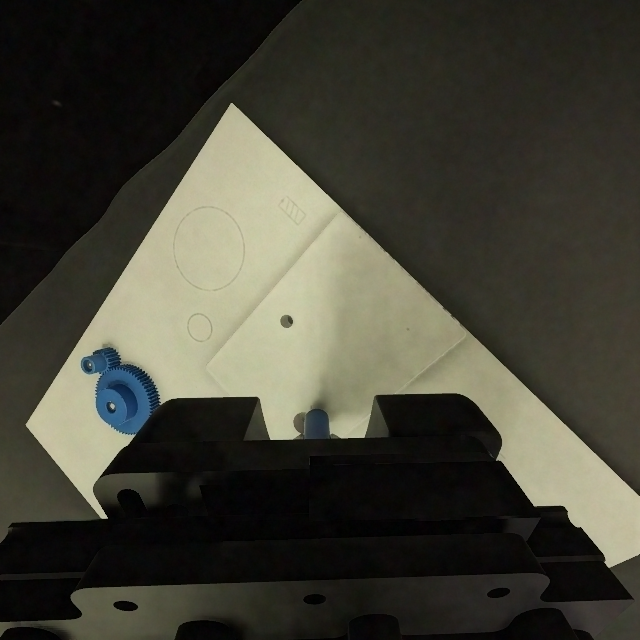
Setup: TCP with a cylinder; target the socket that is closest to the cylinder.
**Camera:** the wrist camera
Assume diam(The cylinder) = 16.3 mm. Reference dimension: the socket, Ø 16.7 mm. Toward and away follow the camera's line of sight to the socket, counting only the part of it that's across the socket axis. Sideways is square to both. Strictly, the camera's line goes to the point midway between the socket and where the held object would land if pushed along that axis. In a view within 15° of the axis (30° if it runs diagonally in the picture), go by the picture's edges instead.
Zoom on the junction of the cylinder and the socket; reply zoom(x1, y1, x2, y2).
zoom(270, 380, 370, 480)
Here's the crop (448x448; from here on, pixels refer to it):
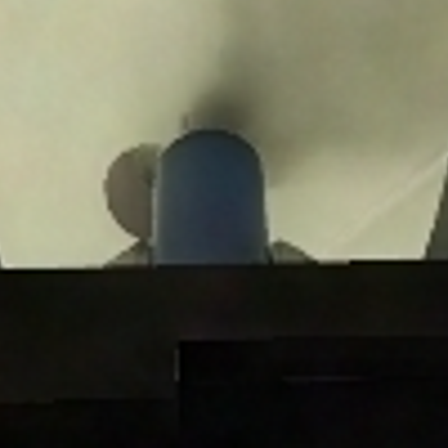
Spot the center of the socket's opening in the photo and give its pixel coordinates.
x=155, y=195
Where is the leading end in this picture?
x=209, y=173
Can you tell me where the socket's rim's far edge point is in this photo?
x=132, y=237
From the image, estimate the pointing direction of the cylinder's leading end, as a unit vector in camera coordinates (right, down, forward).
[-0.02, -0.27, 0.96]
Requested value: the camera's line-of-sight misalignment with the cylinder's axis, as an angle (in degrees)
37
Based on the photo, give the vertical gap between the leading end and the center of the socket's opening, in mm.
4
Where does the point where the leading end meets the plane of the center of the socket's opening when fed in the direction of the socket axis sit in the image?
x=215, y=161
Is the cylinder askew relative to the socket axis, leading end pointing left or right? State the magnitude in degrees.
17° left
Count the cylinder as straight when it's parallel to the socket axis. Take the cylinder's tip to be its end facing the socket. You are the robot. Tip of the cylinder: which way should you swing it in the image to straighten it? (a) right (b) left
a
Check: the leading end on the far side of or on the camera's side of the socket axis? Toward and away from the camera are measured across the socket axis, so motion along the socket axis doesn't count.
camera's side
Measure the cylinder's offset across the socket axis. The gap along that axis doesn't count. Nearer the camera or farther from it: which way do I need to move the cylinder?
Farther from it.
